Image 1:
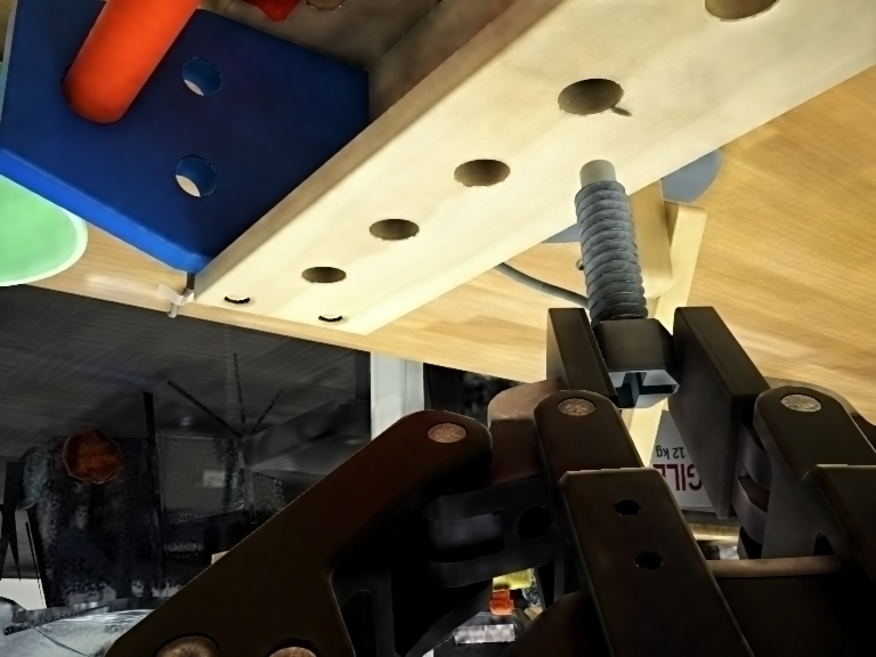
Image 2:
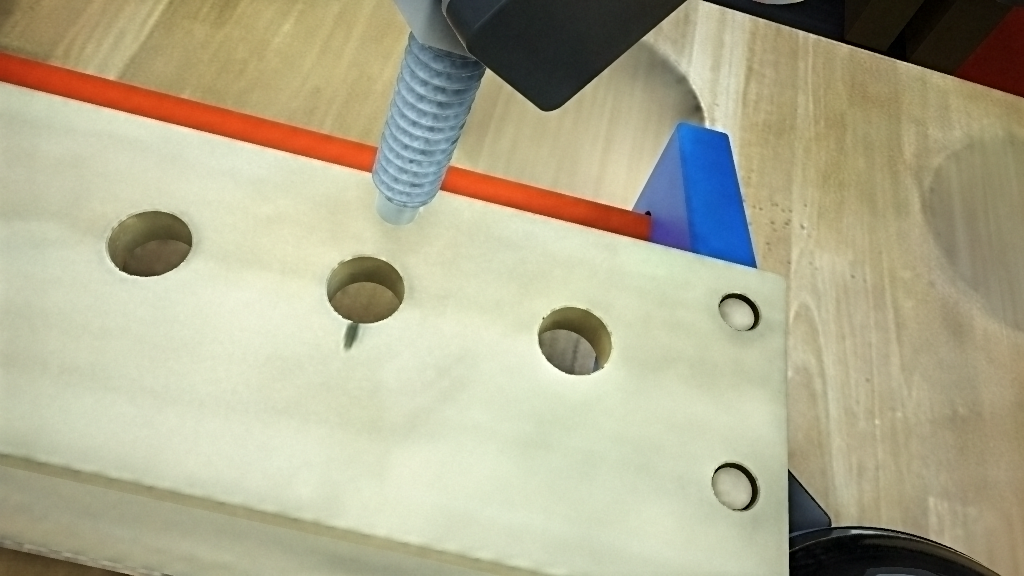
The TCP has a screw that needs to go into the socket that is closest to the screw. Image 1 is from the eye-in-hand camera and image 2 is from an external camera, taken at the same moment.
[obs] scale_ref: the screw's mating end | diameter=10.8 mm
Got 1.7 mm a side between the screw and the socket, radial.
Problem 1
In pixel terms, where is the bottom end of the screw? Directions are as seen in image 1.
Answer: [596, 169]
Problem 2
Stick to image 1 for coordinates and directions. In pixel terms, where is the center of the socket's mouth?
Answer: [590, 98]
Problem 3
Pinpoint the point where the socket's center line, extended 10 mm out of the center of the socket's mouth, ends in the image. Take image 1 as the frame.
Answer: [594, 137]
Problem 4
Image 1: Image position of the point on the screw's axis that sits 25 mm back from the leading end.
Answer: [611, 269]
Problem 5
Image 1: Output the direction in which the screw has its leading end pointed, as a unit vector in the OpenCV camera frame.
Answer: [-0.03, -0.87, 0.49]
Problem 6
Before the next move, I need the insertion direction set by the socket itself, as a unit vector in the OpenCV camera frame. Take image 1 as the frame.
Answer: [-0.04, -0.94, 0.33]
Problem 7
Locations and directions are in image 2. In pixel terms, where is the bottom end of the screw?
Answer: [396, 210]
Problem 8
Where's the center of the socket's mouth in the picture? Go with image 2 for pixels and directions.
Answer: [366, 288]
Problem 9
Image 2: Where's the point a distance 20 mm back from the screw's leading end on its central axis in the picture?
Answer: [423, 126]
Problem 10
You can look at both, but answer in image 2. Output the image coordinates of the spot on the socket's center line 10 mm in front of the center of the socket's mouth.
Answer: [366, 260]
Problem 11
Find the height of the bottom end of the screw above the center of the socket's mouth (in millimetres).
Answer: 21.0
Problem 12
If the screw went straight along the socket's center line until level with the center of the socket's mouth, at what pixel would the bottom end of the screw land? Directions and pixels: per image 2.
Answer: [391, 273]
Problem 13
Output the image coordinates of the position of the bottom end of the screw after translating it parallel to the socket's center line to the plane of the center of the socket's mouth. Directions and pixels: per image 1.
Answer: [587, 83]
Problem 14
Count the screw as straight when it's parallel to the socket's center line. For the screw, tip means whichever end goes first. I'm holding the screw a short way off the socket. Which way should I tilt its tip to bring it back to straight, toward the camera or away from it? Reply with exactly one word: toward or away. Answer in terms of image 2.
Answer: away
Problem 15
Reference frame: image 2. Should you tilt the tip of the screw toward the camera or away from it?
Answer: away
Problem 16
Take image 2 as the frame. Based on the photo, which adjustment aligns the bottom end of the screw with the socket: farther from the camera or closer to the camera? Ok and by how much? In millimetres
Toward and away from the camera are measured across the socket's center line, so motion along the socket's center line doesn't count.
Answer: 3.5 mm closer
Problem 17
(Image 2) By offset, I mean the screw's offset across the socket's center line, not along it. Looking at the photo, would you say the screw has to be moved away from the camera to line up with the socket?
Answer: No
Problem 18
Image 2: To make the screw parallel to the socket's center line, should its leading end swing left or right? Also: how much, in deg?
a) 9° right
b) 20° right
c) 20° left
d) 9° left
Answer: a
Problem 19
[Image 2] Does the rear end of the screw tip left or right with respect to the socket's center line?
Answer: Right
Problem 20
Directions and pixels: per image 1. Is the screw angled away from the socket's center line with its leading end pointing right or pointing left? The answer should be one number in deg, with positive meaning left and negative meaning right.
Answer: 2
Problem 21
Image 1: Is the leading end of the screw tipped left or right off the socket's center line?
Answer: Left
